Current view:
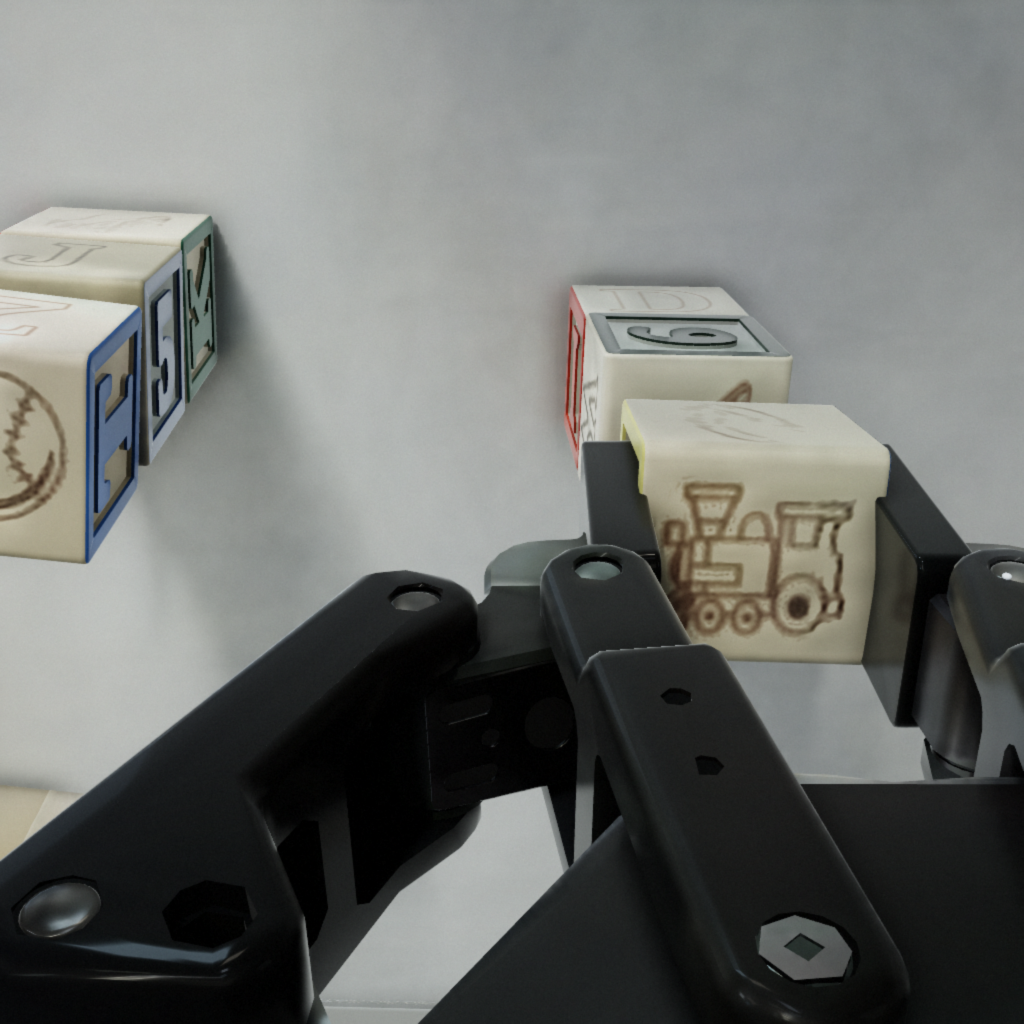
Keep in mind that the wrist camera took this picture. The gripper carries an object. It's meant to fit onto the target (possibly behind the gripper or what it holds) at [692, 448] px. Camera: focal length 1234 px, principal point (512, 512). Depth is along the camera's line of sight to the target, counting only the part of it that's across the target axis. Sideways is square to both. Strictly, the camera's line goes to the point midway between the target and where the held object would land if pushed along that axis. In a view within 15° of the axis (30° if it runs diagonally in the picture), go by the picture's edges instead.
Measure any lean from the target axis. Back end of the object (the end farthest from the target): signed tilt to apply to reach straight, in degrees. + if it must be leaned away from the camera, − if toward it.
6.2°
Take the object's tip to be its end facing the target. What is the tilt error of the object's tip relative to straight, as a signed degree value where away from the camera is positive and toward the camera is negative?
+6.2°
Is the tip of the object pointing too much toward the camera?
No
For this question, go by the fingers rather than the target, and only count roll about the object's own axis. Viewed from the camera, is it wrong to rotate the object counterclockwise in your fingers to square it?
No
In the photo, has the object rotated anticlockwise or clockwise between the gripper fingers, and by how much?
It has rotated 1.7° clockwise between the fingers.
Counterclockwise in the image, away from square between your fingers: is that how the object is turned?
No
